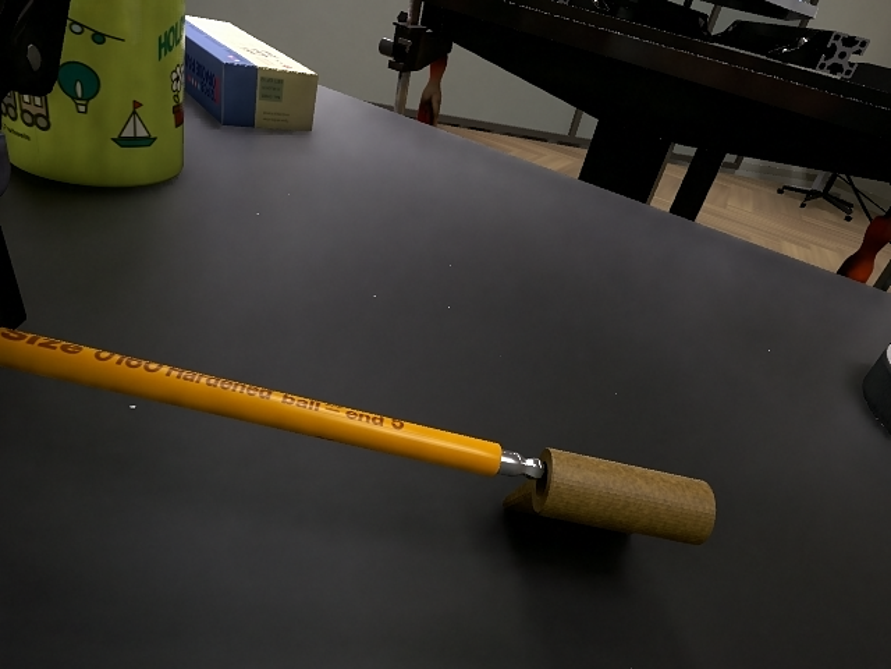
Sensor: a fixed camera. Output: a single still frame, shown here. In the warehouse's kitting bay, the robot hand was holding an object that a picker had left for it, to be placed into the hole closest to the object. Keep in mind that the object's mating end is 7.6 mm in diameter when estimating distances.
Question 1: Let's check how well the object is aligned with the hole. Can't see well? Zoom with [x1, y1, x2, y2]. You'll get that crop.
[440, 390, 580, 530]
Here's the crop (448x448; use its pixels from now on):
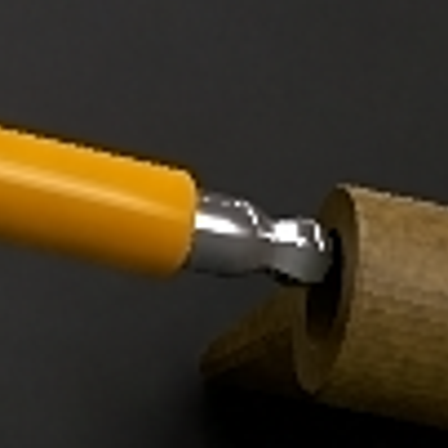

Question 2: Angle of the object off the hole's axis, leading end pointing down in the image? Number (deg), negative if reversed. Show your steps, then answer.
Leading end at x=323, y=259
10 mm back along its center line: x=195, y=229
If it were straight, that would be at x=191, y=231
The difference has a component of 2.2 px up in the image
At about 14.17 px/mm, that's 2.2 / 14.17 = 0.2 mm
Its rear end leans asin(0.2 / 10) = 1° that way, so its leading end points down in the image
Answer: +1

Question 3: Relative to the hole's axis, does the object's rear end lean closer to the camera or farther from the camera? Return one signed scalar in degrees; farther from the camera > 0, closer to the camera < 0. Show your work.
If it were straight, the object would be seen about 74° from end-on
It's seen about 69° from end-on
Its rear end leans 74 - 69 = 5° closer to the camera, so its leading end points farther from the camera
Answer: -5

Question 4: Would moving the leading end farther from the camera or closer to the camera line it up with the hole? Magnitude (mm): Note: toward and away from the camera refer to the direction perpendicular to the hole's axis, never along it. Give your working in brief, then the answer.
Leading end at x=323, y=259, hole at x=324, y=288
Gap along the axis ≈ 1.0 mm
Pushed straight in, it lands at x=337, y=262
Its miss has a component of 8.5 px closer to the camera
Scale that way ≈ 3.86 px/mm
Offset = 8.5 / 3.86 = 2.2 mm
Answer: 2.2 mm farther

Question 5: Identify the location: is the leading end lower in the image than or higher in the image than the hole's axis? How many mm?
2.0 mm higher

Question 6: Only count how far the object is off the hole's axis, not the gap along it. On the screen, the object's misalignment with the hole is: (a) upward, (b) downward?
(a) upward
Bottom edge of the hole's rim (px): x=314, y=348
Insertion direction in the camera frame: [0.97, 0.22, 0.08]
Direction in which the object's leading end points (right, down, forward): [0.95, 0.25, 0.17]
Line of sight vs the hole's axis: 74°
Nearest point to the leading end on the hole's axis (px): x=310, y=285
